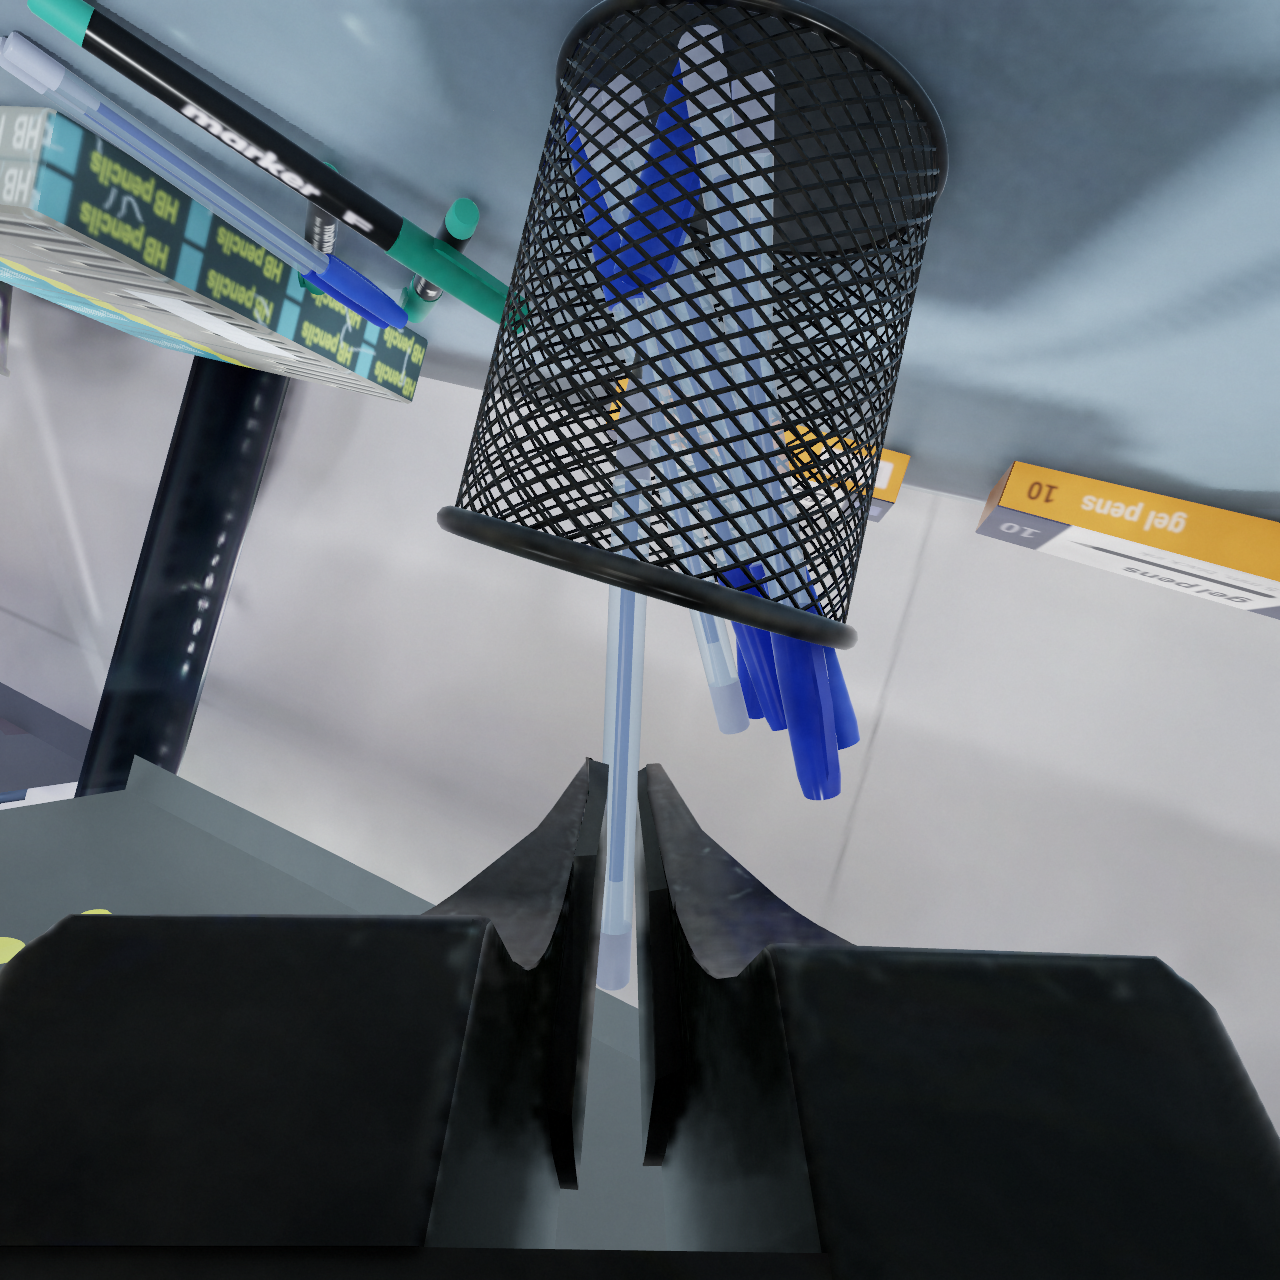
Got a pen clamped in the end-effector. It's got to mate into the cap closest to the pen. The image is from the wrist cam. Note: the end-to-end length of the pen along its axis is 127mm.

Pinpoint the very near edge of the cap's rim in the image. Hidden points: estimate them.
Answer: [639, 272]
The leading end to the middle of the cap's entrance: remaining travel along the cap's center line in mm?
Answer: 10.8 mm
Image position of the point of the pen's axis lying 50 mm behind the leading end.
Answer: [627, 610]
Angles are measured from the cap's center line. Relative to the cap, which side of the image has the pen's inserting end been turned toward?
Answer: Left
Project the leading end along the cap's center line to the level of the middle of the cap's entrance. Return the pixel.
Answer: [654, 291]
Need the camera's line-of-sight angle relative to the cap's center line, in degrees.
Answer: 70 degrees
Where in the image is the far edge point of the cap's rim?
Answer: [635, 287]
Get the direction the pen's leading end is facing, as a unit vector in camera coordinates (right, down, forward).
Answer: [0.04, -0.99, -0.09]
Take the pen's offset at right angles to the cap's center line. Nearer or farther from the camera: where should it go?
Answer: nearer
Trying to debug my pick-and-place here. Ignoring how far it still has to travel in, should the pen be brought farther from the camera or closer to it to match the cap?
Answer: Closer
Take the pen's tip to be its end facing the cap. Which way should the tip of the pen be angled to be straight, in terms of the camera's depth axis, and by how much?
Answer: Toward the camera, 2°
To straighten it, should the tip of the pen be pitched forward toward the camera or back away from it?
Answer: The tip should be pitched forward toward the camera.
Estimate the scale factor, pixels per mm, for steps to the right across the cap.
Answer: 5.5
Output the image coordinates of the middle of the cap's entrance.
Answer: [637, 280]
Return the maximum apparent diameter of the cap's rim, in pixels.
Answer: 41 px
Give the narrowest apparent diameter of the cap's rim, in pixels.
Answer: 15 px
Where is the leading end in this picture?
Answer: [638, 348]
